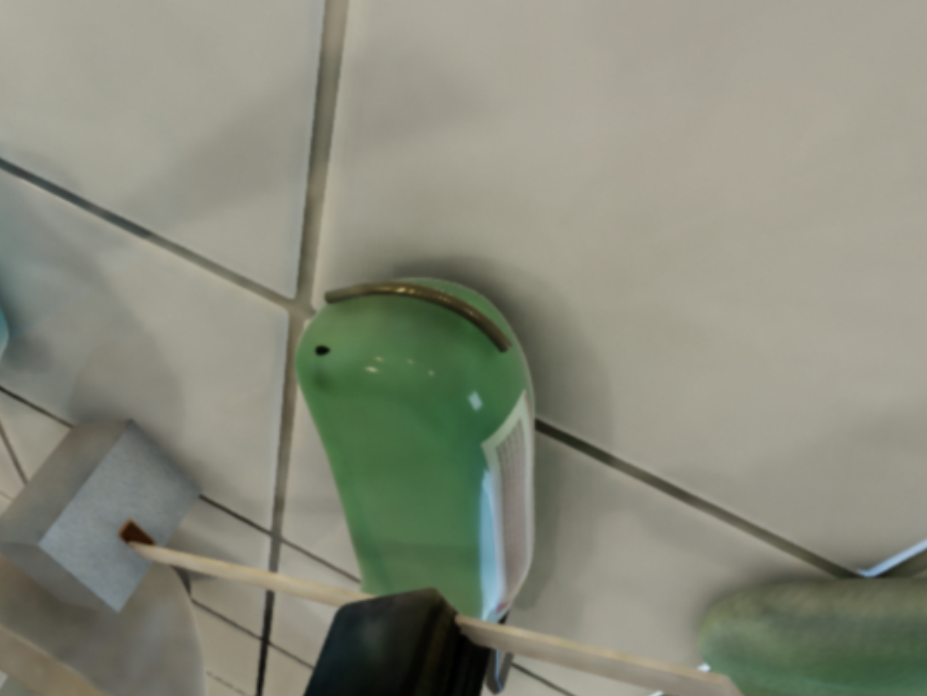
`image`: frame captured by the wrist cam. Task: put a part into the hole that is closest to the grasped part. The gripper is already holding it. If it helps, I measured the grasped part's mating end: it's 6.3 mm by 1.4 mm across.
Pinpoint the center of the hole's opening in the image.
(137, 539)
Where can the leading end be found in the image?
(136, 549)
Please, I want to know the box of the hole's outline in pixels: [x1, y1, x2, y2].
[119, 520, 154, 557]
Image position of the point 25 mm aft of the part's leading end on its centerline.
(172, 558)
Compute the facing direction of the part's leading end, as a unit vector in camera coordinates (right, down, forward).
[-0.53, -0.01, 0.85]
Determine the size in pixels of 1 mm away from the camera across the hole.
3.1
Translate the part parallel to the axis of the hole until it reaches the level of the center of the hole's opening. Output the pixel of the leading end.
(135, 549)
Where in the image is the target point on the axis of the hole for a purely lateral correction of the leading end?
(138, 539)
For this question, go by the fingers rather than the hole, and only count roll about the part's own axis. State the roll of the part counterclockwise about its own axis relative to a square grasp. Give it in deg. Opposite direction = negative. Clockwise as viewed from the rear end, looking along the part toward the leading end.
-1
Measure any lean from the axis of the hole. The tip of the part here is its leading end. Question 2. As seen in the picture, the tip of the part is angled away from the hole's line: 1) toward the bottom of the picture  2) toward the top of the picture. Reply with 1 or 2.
2
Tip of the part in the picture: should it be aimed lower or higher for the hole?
lower
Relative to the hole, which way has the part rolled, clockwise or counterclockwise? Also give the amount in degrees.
0°
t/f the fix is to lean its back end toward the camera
false
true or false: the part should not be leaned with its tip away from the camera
true
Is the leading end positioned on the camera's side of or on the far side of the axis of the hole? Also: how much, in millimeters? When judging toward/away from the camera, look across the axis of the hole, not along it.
0.0 mm
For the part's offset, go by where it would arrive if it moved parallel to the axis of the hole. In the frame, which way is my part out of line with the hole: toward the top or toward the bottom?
bottom
